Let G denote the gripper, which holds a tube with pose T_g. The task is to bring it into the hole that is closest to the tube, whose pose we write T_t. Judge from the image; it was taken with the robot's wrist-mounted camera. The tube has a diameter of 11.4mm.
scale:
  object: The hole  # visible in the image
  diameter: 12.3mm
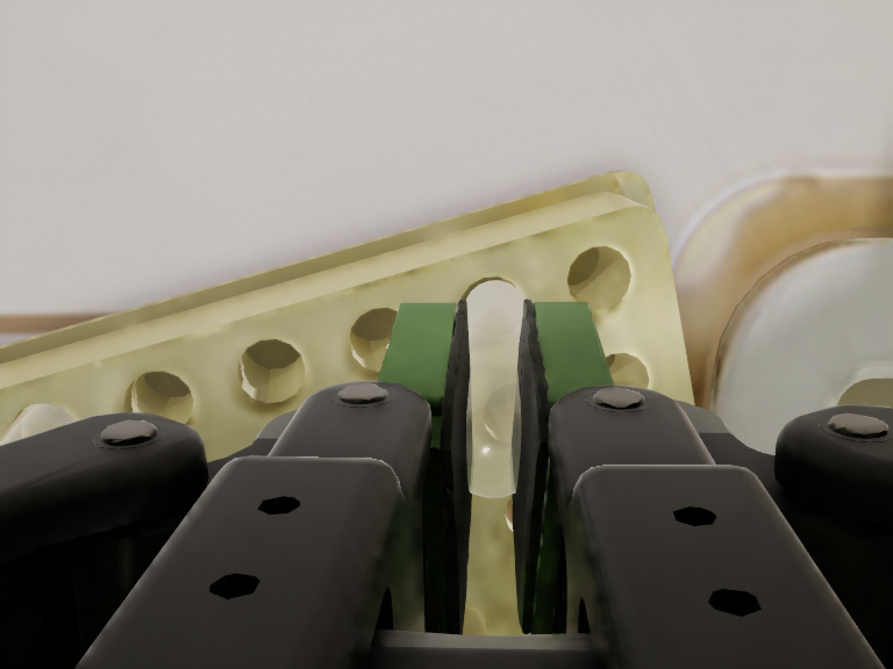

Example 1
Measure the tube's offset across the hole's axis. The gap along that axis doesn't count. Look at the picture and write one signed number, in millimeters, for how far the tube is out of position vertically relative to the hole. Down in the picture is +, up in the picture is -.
-1 mm
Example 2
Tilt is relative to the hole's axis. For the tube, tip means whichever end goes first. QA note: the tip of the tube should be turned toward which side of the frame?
Left
